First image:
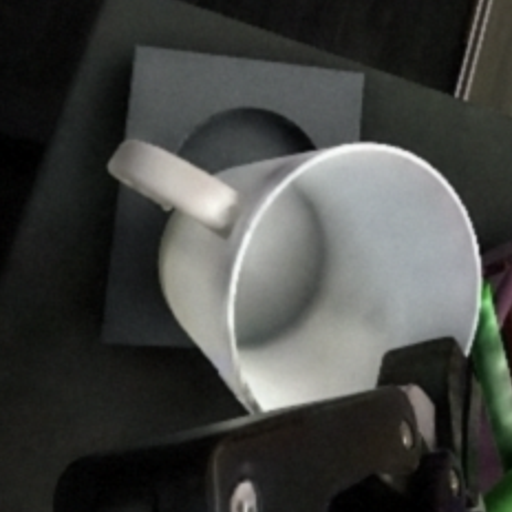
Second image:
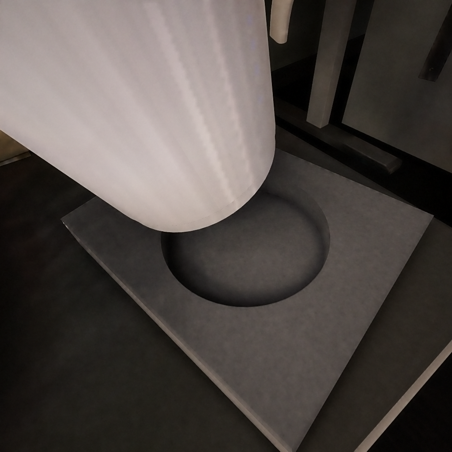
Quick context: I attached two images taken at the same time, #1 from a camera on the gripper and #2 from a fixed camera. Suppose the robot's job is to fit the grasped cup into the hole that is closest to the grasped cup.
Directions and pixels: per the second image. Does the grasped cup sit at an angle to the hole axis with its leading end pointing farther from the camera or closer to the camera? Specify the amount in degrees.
farther, 12 degrees

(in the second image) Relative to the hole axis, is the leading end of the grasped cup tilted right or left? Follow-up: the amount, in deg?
right, 14 degrees

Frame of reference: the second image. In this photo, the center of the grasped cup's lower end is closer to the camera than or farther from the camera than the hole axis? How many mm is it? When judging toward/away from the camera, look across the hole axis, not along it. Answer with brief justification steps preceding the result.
Leading end at (191, 155), hole at (243, 226)
Gap along the axis ≈ 22.5 mm
Pushed straight in, it lands at (199, 197)
Its miss has a component of 33.4 px farther from the camera
Scale that way ≈ 1.74 px/mm
Offset = 33.4 / 1.74 = 19.2 mm
Answer: farther, 19.2 mm
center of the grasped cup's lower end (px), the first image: (243, 254)
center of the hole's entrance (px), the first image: (247, 187)
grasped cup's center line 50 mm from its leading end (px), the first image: (308, 275)
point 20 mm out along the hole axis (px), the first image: (250, 186)
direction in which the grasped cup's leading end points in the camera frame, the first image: [-0.46, 0.05, 0.89]
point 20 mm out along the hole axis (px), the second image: (241, 189)
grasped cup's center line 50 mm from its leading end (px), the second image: (105, 14)
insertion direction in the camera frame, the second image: [0.07, 0.64, 0.77]
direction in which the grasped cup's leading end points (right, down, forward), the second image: [0.28, 0.42, 0.86]
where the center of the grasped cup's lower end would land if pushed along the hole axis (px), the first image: (239, 249)

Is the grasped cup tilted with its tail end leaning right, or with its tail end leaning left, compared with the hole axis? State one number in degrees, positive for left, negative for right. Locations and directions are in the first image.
-18

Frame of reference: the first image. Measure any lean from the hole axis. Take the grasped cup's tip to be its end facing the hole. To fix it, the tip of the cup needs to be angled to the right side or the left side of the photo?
It needs to be angled to the right side.

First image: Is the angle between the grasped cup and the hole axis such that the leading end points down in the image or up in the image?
up

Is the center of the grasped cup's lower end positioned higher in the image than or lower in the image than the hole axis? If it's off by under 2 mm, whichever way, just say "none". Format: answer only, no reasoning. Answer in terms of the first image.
lower
